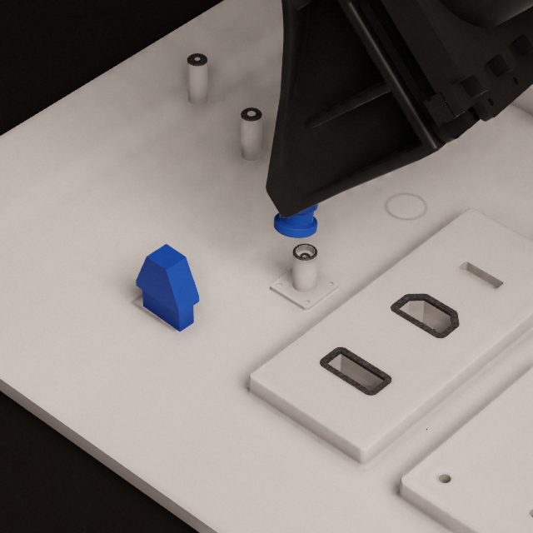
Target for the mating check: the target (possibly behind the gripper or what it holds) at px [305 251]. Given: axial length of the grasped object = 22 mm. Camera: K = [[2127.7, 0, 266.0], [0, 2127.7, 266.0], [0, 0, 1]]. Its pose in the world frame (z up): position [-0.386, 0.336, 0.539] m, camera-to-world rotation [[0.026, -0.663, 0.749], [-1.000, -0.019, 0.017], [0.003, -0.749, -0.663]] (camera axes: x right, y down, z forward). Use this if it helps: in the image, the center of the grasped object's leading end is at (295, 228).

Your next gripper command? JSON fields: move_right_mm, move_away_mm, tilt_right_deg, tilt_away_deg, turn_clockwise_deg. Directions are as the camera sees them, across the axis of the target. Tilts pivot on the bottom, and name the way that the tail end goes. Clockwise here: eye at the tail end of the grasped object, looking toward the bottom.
{"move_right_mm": 3.5, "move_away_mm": 4.0, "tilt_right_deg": -5, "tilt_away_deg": -13, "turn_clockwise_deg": 0}
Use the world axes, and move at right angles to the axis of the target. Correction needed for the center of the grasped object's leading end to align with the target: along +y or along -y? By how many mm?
-y, 3.5 mm
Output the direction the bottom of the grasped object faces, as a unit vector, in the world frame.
[-0.22, 0.09, -0.97]
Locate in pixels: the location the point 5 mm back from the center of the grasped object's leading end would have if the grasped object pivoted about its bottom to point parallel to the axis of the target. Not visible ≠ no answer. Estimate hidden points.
(295, 216)
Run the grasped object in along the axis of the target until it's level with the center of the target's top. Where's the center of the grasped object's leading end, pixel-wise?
(294, 258)
